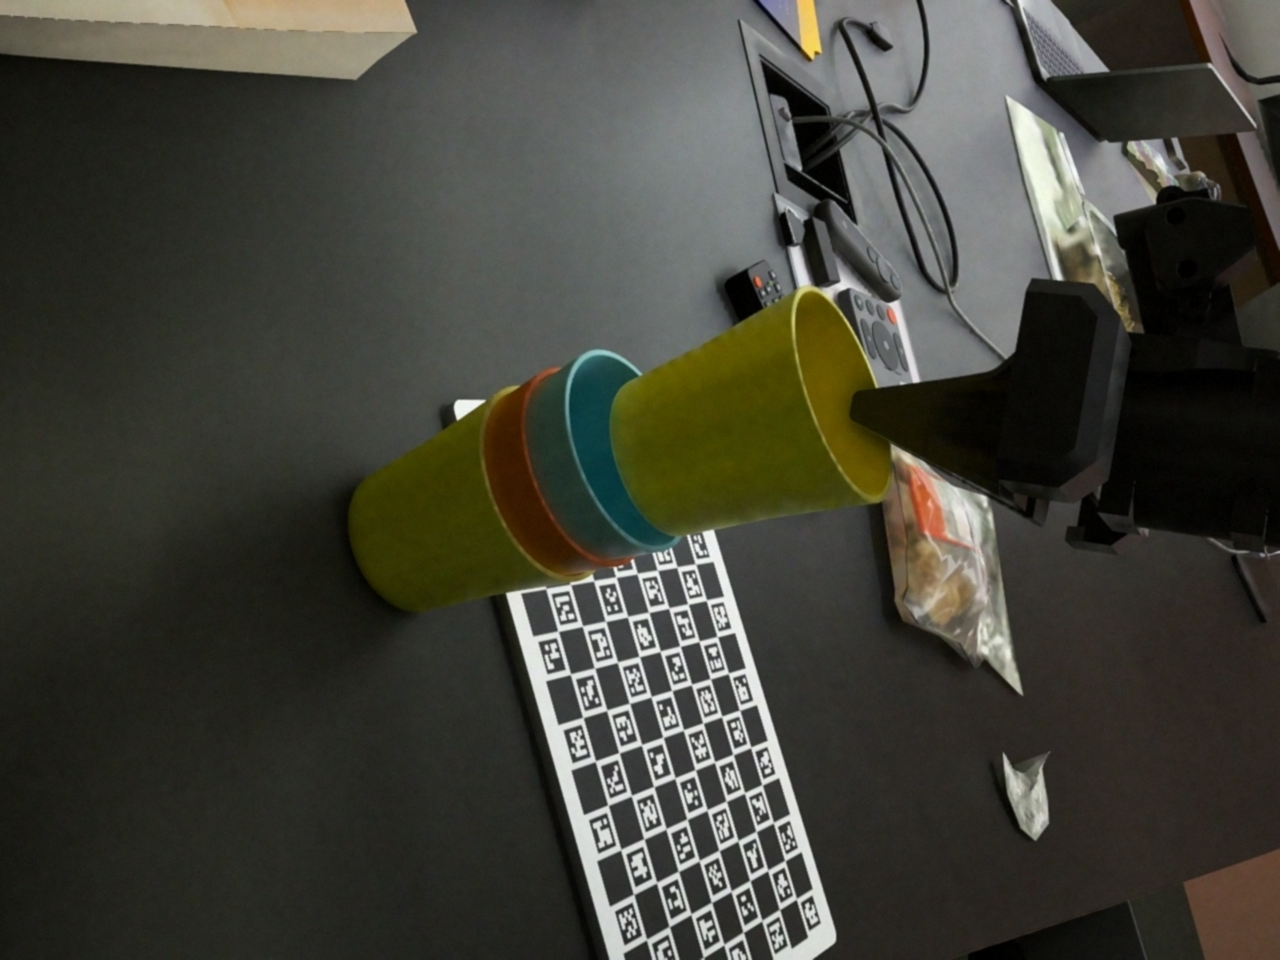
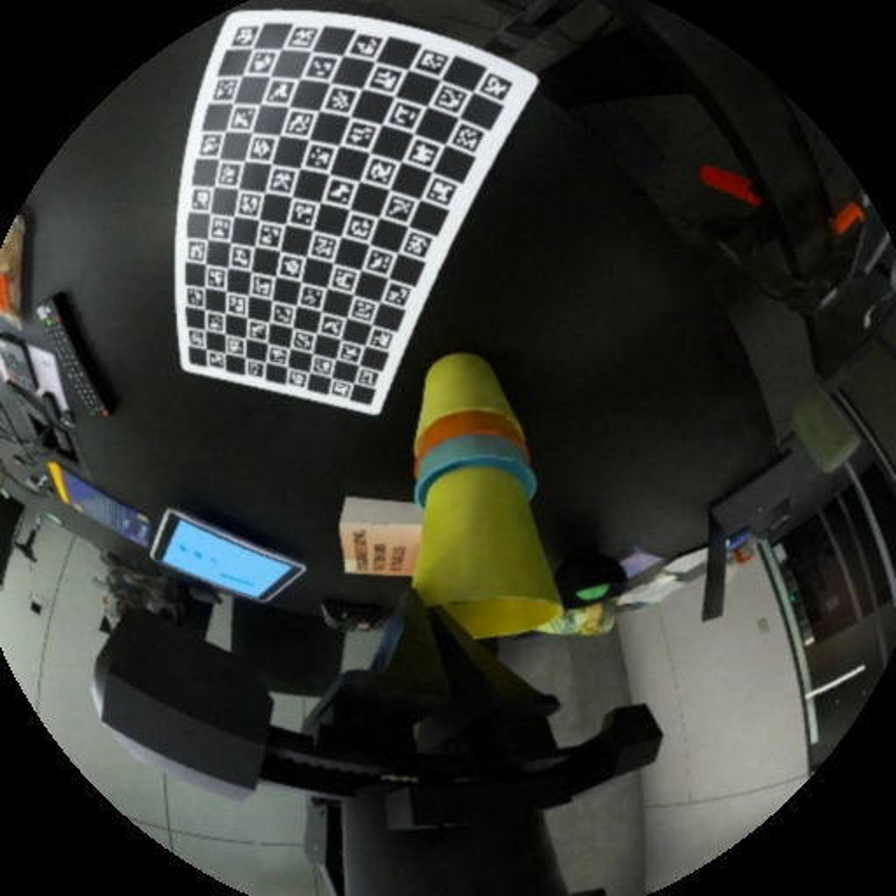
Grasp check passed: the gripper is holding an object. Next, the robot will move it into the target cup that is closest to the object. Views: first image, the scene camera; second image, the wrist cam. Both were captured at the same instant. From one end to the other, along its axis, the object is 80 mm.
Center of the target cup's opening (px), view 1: (631, 449)
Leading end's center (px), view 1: (648, 461)
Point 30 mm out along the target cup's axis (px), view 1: (698, 422)
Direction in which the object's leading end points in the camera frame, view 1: [-0.85, 0.29, 0.44]
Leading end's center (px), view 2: (475, 493)
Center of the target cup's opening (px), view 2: (476, 495)
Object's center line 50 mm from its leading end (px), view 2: (481, 568)
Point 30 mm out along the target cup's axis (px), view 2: (481, 537)
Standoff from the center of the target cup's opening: 3.2 mm
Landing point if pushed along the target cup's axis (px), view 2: (475, 489)
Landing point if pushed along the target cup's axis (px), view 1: (641, 464)

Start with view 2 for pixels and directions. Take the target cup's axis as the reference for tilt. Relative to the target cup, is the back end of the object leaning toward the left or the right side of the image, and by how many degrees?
Toward the left side, 2 degrees

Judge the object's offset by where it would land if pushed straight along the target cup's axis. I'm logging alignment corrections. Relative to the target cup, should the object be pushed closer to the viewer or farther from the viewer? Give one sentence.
It should be pushed farther from the viewer.

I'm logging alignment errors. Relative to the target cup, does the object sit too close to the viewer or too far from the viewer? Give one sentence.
It sits too close to the viewer.

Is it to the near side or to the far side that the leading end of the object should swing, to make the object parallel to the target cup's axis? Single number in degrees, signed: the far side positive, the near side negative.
-3

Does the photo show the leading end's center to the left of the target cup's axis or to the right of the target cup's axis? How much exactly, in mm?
Left, 0.2 mm

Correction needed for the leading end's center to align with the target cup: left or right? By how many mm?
Right, 0.2 mm
